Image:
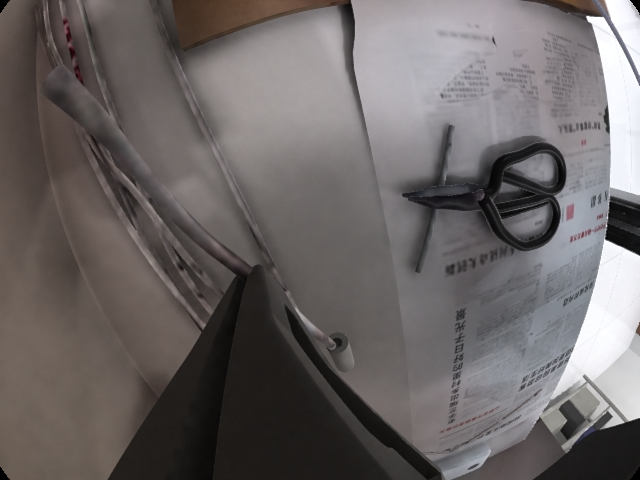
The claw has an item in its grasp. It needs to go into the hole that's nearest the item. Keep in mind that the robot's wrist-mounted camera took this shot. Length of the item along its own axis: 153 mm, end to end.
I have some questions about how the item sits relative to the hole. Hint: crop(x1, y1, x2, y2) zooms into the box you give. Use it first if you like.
crop(290, 300, 390, 400)
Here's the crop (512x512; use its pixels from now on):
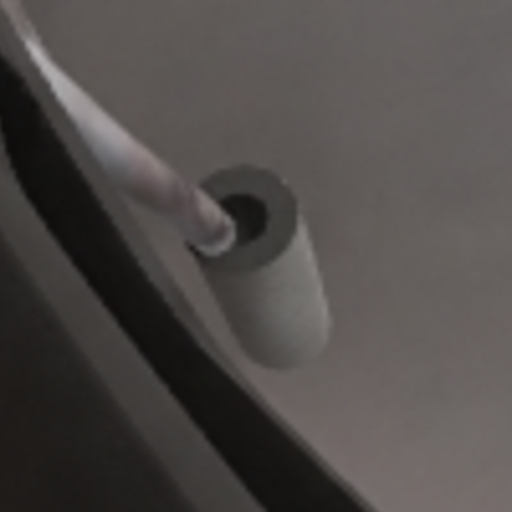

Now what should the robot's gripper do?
Swing the item's tail end 11° to the right, pivoting on its leading end. Move the item 3.2 mm to the right and 2.1 mm away from the viewer. Then guide it straight in.
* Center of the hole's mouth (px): (239, 218)
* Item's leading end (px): (213, 233)
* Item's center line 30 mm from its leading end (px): (105, 153)
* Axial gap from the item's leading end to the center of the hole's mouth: 4.0 mm
